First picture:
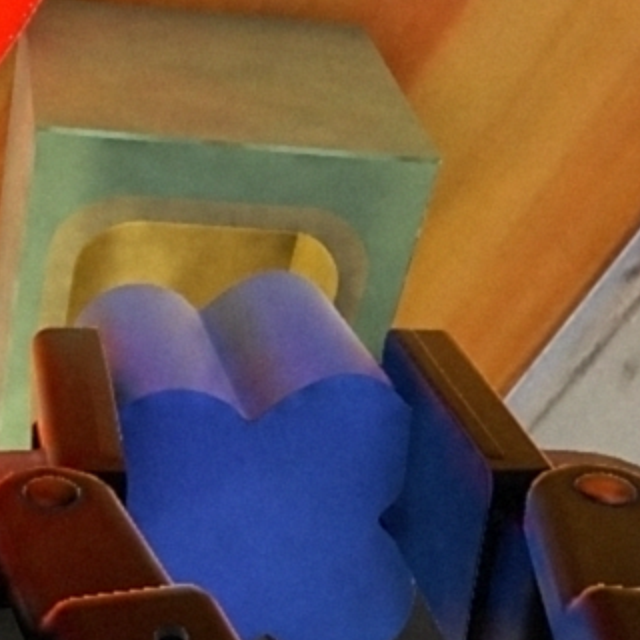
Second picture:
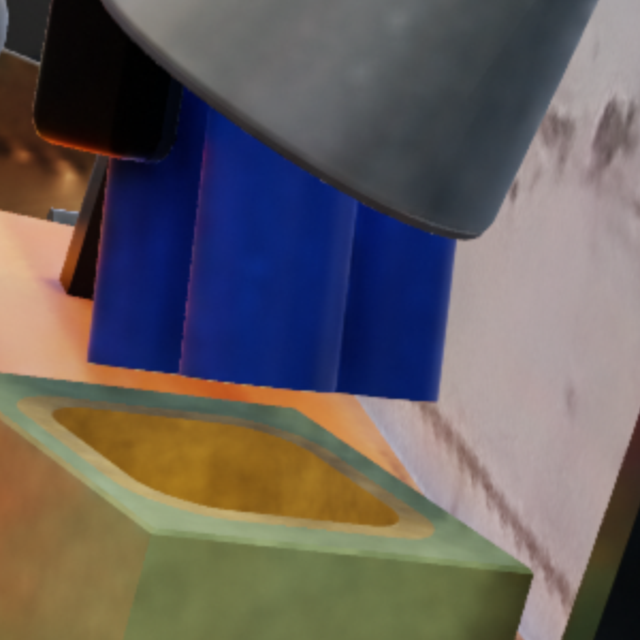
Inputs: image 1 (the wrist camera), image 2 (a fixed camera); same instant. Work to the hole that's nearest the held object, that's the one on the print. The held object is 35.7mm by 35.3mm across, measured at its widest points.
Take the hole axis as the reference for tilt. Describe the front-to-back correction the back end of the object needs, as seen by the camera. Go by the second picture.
Leaning toward the camera
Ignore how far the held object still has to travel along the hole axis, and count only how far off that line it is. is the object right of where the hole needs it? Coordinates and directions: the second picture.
yes
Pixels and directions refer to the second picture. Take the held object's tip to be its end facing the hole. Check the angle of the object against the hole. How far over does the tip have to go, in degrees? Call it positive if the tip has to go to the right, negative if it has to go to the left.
-9°
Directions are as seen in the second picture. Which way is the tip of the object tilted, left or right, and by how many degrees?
Right, 9 degrees
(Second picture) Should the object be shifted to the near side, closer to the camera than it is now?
No
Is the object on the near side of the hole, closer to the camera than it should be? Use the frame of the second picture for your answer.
Yes
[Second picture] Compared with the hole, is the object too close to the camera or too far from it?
Too close
